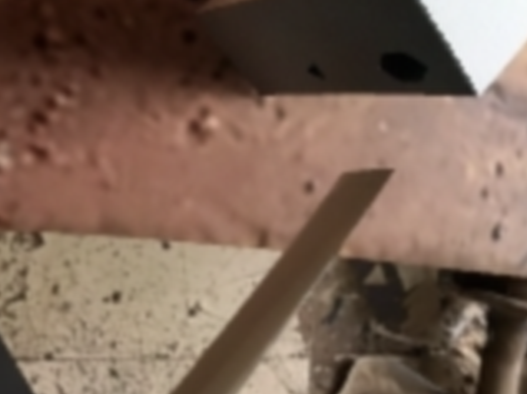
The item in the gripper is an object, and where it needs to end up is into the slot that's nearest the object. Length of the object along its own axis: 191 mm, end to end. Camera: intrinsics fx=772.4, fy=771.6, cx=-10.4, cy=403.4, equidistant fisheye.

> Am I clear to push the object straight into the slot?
Not yet. Swing the object's back end 6° toward the top of the picture and 11° away from the viewer, pivoting on its leading end. Shift the object 7.6 mm toward the top of the picture and 2.2 mm toward the viewer. Then guide it straight in.
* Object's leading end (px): (368, 170)
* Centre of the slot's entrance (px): (402, 67)
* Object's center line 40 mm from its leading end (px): (236, 352)
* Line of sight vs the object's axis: 56°
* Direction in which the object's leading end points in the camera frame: [0.64, -0.77, 0.06]
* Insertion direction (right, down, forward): [0.70, -0.70, -0.15]
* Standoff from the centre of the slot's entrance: 18.4 mm
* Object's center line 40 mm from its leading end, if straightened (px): (206, 338)
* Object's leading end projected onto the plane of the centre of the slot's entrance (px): (430, 103)
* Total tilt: 13°
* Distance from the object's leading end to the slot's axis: 7.9 mm
